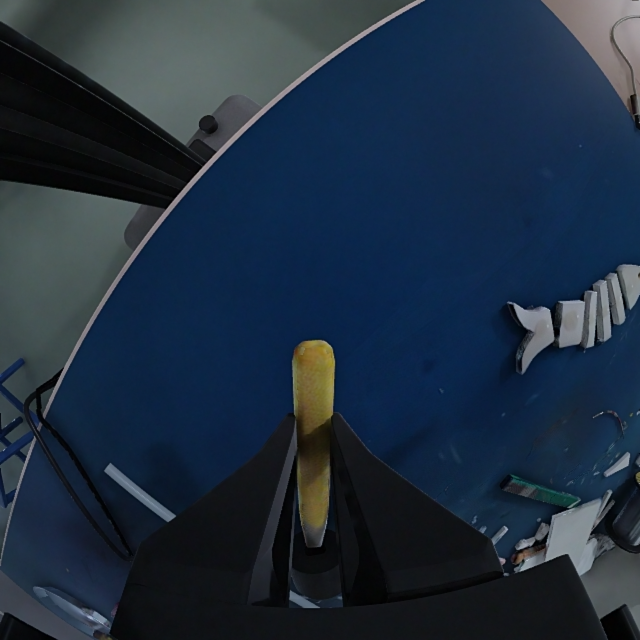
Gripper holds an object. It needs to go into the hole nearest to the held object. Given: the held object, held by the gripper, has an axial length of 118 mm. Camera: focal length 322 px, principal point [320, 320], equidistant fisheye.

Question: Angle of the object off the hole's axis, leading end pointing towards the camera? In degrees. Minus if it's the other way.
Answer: -10
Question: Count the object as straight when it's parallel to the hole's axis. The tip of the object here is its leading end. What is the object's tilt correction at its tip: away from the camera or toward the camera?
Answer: The tip needs 10° toward the camera.
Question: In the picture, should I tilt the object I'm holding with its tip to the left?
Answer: No
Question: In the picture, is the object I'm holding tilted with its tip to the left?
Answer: Yes
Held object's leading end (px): [314, 544]
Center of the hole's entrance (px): [315, 549]
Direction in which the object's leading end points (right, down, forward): [-0.01, 0.93, 0.37]
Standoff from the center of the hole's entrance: 5.8 mm
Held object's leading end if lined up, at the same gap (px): [313, 543]
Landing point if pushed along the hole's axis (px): [315, 550]
